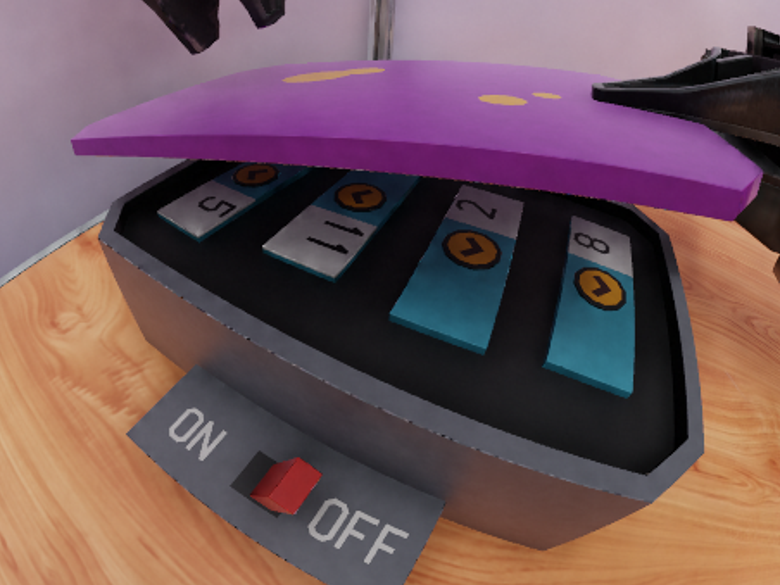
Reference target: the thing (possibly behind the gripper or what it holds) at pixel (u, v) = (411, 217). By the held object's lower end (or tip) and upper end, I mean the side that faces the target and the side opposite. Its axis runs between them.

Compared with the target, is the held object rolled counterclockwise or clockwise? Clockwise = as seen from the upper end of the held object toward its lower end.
counterclockwise

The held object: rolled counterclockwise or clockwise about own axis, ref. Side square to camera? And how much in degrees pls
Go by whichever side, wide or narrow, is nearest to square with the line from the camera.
clockwise, 19°

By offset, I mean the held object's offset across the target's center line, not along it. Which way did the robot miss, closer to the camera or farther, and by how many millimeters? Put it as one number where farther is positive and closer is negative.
+21.3 mm

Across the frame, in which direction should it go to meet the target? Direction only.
right

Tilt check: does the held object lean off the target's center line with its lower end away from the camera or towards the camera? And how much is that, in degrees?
towards, 5°

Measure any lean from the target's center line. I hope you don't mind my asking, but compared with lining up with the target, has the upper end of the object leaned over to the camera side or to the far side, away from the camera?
Far side

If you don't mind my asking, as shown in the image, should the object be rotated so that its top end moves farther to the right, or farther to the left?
Its top end should move 7° farther to the right.
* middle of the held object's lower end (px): [383, 96]
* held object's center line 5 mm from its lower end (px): [382, 82]
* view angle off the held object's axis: 79°
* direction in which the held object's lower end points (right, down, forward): [0.07, 0.86, 0.50]
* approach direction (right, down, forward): [-0.03, 0.81, 0.59]
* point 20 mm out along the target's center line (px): [418, 162]
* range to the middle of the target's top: 12.7 cm
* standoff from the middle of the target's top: 32.8 mm
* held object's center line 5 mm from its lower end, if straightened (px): [384, 82]
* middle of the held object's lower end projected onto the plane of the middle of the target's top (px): [377, 181]
